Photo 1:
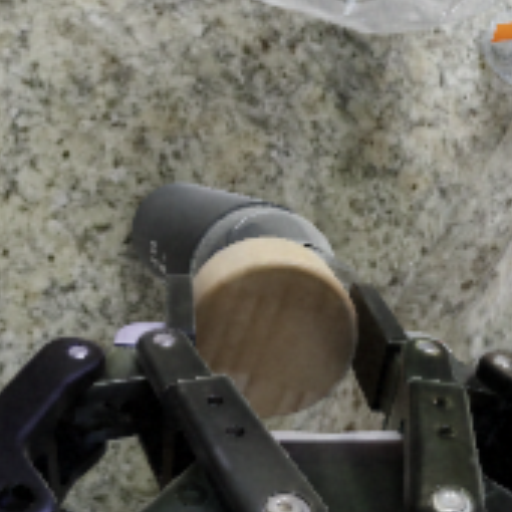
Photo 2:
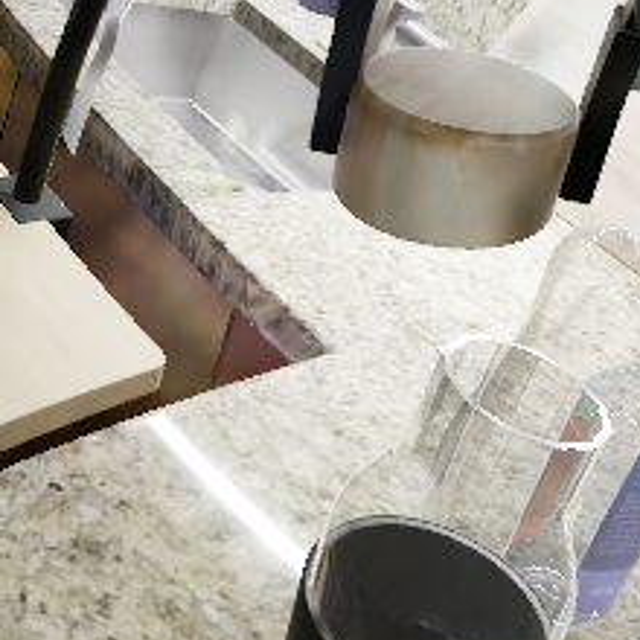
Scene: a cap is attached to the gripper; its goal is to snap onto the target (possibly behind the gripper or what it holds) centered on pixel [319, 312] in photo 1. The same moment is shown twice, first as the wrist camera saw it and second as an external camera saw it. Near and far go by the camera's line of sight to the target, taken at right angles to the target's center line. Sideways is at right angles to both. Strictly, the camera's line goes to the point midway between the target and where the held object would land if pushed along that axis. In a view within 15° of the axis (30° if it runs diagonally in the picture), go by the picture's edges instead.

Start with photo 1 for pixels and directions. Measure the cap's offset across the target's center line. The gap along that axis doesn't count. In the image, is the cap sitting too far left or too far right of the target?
Left

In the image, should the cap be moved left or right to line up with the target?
Right

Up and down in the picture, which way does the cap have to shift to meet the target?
Down

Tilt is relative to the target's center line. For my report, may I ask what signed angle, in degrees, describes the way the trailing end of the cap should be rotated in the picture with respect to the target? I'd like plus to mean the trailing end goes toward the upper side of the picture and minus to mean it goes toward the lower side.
+7°

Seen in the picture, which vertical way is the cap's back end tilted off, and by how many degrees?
Down, 7°

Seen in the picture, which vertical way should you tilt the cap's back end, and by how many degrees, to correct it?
Up, 7°

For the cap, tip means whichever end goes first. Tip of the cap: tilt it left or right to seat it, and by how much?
Left by 14°
